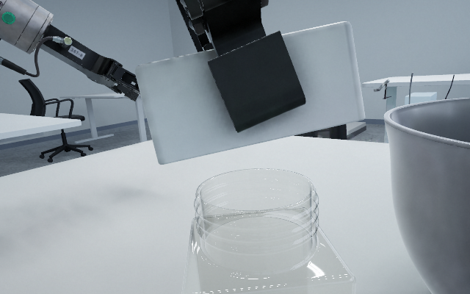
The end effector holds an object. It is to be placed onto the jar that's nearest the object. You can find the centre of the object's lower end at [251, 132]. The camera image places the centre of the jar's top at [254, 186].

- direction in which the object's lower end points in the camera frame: [0.21, 0.97, 0.15]
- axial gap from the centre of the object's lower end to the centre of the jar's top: 22.0 mm
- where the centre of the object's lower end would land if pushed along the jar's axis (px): [254, 190]
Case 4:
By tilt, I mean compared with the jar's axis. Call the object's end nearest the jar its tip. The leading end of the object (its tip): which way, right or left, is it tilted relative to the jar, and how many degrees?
Right, 9°
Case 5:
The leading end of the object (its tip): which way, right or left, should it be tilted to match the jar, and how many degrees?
Left, 9°
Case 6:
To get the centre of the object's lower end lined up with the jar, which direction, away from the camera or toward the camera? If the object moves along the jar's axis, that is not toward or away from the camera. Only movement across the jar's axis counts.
away
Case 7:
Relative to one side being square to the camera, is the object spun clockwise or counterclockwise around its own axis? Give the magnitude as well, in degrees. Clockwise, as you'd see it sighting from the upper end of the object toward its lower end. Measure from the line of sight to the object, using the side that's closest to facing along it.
counterclockwise, 5°
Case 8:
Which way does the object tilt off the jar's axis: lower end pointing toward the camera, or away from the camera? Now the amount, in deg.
toward, 4°
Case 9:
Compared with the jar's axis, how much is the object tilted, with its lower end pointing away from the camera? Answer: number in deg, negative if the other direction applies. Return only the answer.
-4
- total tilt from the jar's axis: 9°
